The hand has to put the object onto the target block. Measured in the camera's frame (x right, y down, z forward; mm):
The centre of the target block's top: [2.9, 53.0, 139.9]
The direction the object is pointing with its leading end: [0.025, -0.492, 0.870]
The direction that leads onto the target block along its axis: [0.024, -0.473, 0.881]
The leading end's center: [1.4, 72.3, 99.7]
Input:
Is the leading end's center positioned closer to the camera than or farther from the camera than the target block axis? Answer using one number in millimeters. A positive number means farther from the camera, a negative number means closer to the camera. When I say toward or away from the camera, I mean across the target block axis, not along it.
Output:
-2.0
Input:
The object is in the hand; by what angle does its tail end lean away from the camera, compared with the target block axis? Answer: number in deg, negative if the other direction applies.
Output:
1
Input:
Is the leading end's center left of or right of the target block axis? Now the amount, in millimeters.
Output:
0.4 mm left
